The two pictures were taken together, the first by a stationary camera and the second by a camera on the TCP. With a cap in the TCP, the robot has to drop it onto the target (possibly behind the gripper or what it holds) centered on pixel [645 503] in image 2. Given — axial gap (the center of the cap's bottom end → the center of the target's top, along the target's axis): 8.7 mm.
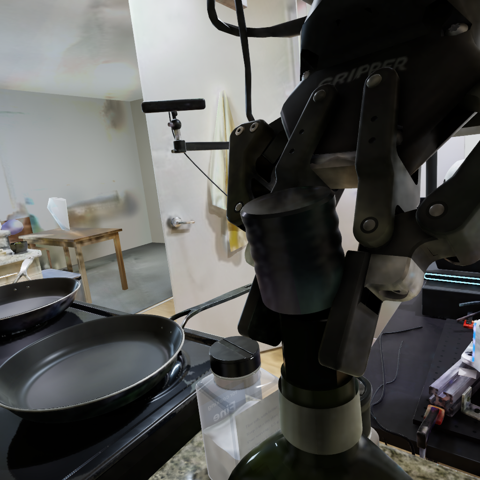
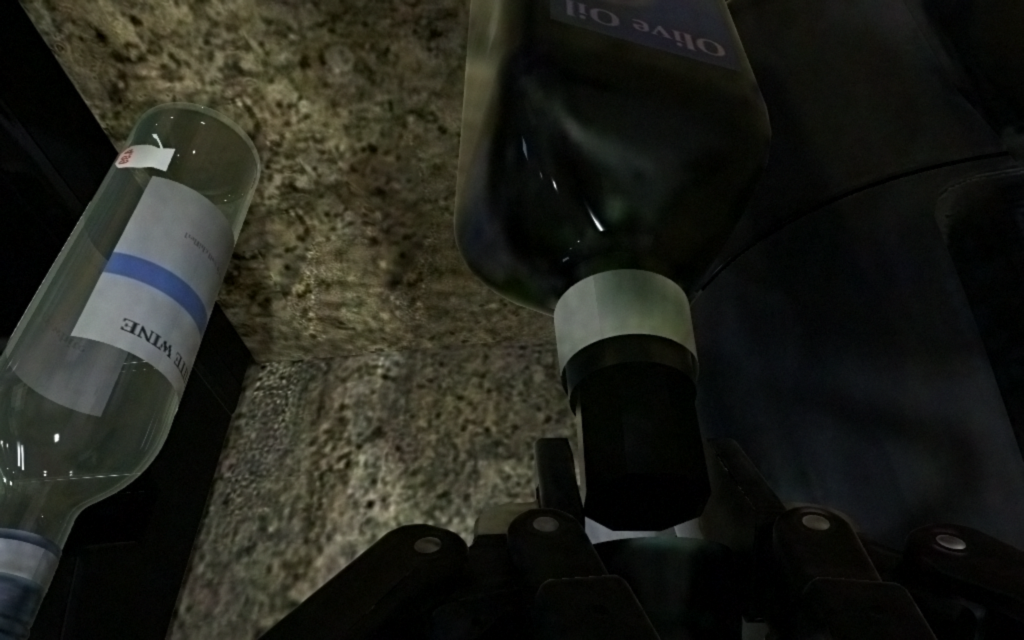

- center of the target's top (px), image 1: (312, 308)
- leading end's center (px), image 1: (304, 290)
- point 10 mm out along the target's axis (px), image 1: (310, 282)
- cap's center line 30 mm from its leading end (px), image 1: (288, 210)
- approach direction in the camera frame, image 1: [0.11, 0.98, 0.20]
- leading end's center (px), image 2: (650, 556)
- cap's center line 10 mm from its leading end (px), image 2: (654, 610)
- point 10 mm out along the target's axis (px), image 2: (651, 552)
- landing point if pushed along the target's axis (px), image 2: (644, 514)
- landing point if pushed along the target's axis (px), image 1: (306, 312)
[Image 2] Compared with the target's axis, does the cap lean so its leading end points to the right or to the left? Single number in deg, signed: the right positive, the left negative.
2
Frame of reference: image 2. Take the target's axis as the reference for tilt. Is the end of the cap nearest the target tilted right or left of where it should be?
right
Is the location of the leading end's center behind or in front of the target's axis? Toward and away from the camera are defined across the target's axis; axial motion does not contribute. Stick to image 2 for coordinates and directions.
behind
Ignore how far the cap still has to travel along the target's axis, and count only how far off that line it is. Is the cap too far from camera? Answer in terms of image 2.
Yes
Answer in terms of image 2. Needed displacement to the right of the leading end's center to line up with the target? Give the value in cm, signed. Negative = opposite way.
0.04
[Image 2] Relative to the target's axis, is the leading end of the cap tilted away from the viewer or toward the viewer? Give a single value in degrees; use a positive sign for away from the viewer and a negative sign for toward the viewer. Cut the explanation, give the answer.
-11
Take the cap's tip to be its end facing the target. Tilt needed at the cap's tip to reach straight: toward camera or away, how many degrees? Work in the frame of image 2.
Away, 11°
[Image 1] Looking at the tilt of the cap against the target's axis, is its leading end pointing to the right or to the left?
right
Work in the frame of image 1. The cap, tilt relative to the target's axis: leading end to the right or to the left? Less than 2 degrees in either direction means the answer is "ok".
right
